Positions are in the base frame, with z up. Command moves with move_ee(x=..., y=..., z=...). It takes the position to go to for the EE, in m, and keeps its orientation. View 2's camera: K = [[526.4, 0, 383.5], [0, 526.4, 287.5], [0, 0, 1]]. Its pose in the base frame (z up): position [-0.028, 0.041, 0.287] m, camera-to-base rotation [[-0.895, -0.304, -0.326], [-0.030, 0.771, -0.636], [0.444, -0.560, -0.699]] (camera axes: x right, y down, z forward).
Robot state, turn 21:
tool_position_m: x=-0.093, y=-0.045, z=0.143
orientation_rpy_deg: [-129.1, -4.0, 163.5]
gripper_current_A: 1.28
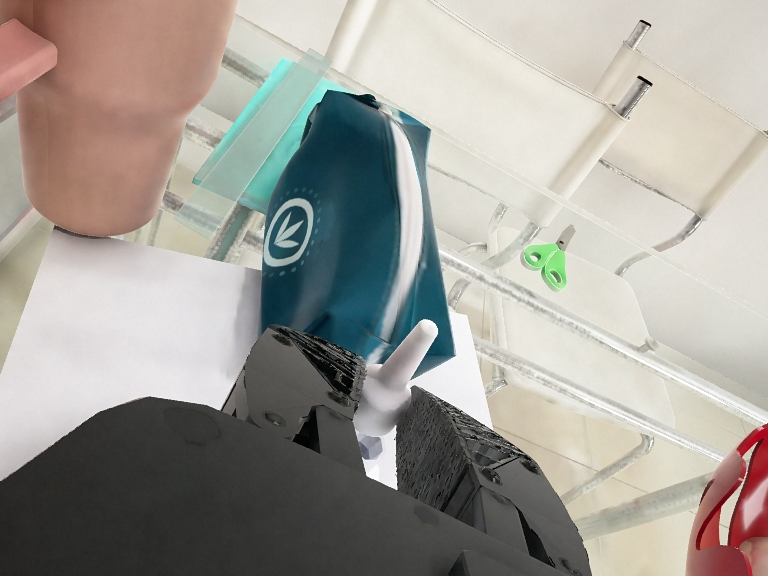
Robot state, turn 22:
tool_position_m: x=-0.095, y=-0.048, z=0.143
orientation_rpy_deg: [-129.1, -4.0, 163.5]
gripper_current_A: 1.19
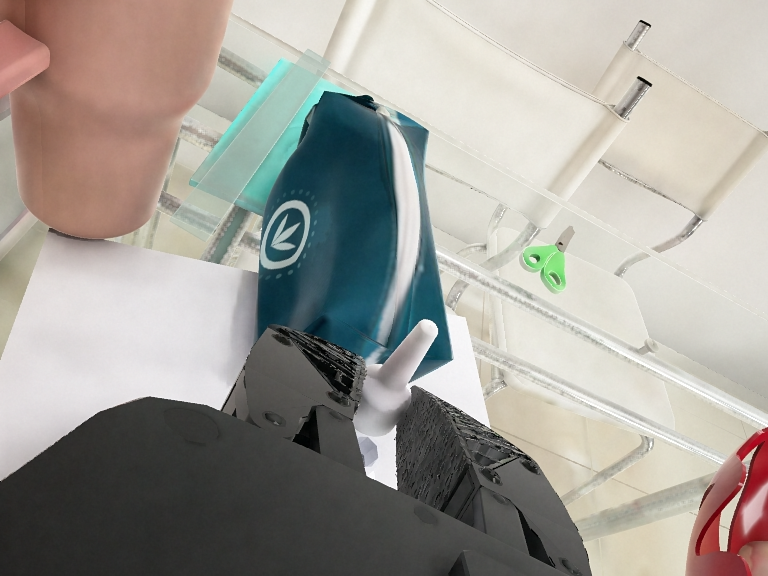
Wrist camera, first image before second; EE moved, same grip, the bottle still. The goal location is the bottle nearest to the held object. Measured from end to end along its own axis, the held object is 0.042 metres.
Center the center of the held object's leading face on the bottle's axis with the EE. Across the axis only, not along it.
move_ee(x=-0.105, y=-0.045, z=0.143)

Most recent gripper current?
1.19 A
